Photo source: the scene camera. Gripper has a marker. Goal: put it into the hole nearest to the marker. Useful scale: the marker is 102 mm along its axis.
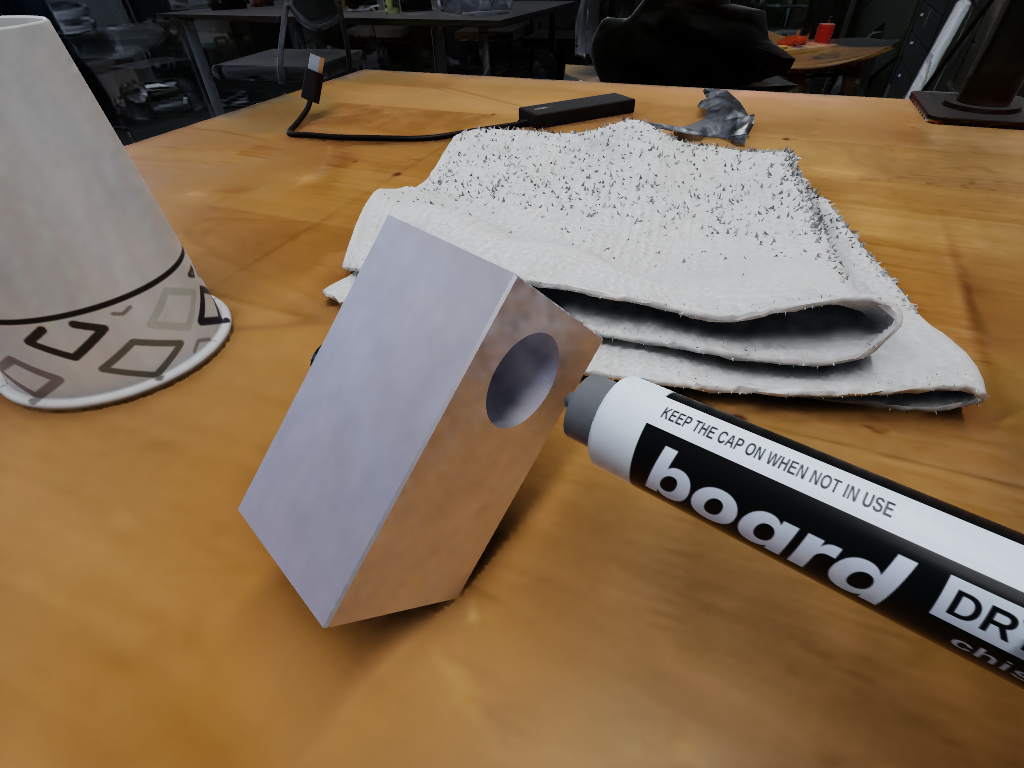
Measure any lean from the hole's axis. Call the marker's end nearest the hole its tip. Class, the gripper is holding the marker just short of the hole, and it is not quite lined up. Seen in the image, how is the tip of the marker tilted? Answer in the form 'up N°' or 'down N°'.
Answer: down 6°
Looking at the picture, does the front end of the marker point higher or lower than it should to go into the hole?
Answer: lower
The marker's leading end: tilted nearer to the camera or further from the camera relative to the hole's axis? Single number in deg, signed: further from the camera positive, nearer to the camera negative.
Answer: -1
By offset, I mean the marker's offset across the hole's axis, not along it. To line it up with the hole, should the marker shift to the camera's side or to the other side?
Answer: the camera's side
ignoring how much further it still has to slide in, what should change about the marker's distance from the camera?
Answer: make it closer
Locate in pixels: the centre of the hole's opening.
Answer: x=524, y=381
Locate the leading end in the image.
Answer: x=565, y=397
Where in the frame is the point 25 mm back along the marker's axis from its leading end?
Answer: x=685, y=453
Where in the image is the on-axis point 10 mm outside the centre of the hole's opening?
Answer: x=566, y=408
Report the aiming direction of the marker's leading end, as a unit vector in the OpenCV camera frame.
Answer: [-0.76, -0.37, 0.54]
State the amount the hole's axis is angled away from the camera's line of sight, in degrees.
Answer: 58
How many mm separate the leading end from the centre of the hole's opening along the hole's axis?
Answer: 3 mm
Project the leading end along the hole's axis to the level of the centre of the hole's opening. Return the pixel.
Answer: x=555, y=391
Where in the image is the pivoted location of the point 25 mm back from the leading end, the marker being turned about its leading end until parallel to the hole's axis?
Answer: x=677, y=465
